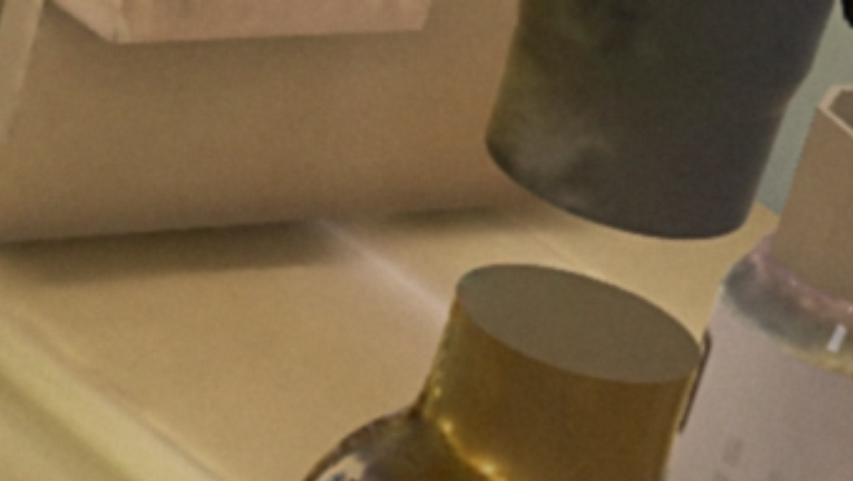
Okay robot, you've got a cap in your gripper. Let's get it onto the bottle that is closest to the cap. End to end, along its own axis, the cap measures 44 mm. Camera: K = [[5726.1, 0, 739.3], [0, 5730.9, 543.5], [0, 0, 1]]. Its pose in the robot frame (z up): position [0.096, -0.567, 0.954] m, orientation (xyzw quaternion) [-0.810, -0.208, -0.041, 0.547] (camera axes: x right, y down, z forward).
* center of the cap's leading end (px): (616, 176)
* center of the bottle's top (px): (579, 322)
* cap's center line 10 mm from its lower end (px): (645, 83)
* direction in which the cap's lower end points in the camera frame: [-0.29, 0.86, 0.43]
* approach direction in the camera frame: [-0.29, 0.87, 0.40]
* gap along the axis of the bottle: 14.5 mm
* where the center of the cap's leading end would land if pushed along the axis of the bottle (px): (573, 309)
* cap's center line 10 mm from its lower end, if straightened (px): (646, 82)

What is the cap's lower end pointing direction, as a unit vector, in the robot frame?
[-0.01, 0.03, -1.00]

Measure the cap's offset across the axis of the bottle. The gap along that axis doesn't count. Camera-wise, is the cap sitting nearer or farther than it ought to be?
farther

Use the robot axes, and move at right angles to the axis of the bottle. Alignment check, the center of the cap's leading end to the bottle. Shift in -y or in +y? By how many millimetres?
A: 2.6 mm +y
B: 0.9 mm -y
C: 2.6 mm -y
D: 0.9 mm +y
C

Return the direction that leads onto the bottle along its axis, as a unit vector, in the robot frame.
[0.00, 0.00, -1.00]

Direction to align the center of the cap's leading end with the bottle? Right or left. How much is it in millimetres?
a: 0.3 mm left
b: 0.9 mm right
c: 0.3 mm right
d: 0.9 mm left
b

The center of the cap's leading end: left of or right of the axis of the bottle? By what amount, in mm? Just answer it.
0.9 mm left

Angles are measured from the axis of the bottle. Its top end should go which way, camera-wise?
Away from the camera.

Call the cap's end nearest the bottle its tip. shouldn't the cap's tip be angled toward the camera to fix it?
yes
